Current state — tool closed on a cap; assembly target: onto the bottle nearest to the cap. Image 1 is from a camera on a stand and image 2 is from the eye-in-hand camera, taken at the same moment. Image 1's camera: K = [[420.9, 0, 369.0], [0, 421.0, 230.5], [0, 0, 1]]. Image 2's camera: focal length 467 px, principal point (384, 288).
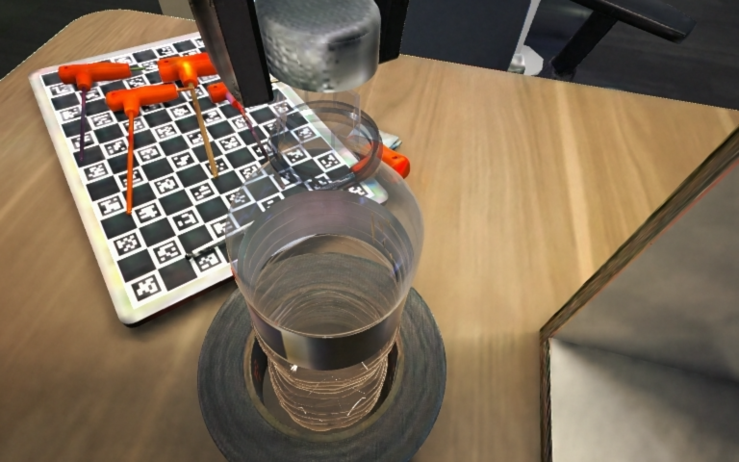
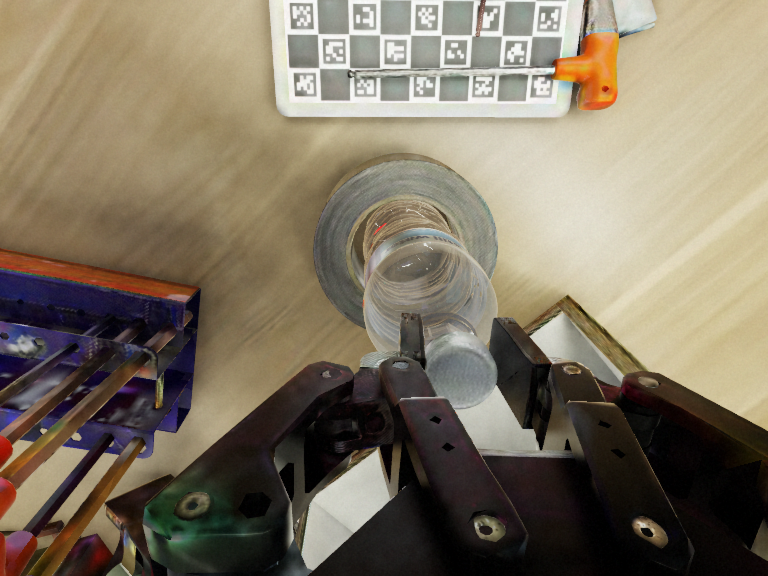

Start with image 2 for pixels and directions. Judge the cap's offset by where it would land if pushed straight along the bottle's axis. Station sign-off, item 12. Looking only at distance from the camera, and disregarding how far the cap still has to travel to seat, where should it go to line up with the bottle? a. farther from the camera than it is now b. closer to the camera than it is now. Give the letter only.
a
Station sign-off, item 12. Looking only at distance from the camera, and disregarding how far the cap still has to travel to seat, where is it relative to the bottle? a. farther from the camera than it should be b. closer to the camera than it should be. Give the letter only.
b
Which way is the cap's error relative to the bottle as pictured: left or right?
Right
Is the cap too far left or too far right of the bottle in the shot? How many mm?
Right, 3 mm
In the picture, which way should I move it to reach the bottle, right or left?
left
